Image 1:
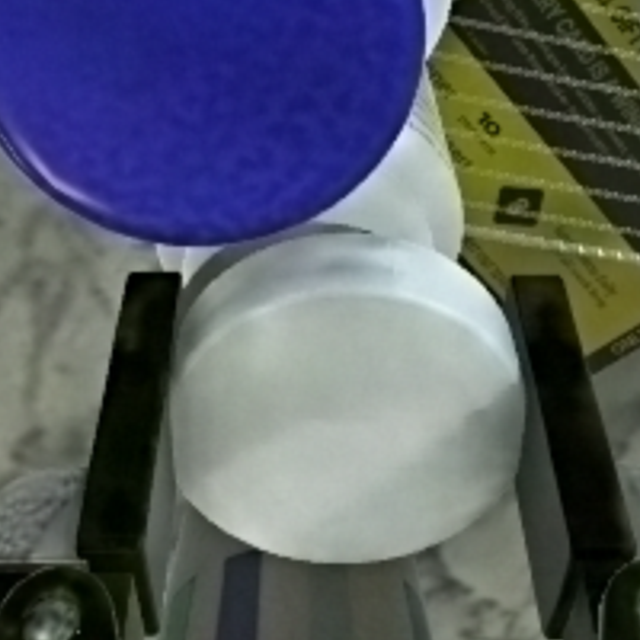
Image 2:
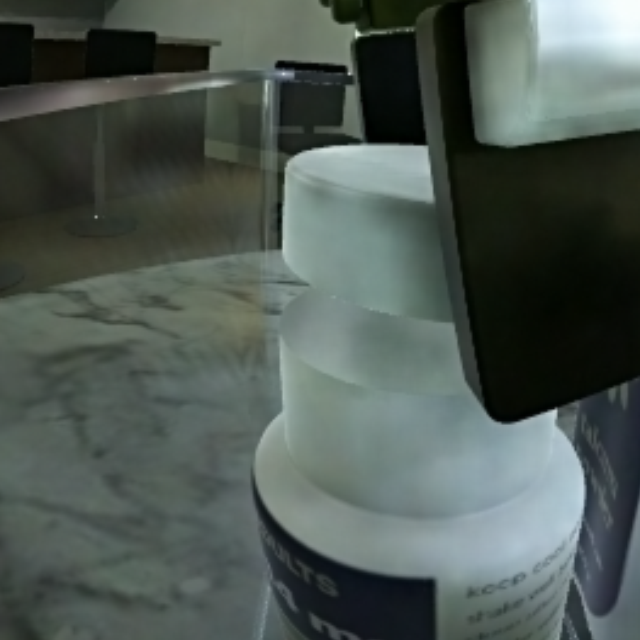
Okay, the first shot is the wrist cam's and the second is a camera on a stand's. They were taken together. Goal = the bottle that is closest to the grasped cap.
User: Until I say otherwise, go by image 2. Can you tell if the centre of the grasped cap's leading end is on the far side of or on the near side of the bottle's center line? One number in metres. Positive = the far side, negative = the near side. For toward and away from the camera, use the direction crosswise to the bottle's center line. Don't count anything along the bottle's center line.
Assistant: -0.003
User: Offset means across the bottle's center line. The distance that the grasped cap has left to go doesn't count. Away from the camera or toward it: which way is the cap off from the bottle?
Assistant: toward
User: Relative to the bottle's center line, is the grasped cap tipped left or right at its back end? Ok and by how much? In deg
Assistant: 0 deg
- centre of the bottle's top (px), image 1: (310, 335)
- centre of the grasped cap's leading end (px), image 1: (343, 372)
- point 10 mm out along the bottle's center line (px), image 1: (312, 386)
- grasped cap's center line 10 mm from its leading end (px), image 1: (346, 430)
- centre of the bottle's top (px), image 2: (423, 321)
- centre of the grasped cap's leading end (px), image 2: (461, 255)
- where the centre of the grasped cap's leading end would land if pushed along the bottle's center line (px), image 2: (456, 332)
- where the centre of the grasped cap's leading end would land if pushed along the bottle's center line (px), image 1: (339, 315)
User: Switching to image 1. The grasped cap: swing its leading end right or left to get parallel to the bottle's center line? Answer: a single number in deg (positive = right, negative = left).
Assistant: -1
